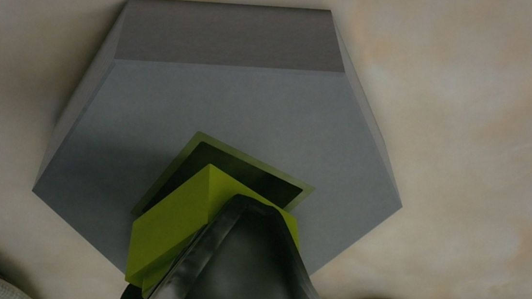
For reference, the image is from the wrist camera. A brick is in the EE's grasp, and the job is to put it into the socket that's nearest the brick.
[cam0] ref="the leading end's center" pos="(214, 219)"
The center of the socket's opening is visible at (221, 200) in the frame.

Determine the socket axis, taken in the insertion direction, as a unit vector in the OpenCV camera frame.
[-0.01, -0.71, 0.71]
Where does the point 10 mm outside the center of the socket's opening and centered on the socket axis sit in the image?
(220, 229)
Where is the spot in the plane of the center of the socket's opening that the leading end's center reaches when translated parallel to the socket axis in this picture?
(215, 207)
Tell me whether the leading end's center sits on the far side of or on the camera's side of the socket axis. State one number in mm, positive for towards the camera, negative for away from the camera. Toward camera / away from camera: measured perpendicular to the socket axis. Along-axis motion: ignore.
-2.8
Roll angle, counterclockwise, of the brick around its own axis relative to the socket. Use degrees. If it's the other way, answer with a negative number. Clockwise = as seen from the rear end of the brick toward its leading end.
-9.6
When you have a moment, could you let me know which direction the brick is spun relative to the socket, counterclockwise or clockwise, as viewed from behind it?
Clockwise
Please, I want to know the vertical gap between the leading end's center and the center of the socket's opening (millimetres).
4.5 mm
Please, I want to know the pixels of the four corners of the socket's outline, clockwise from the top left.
(201, 140), (304, 189), (237, 249), (141, 211)
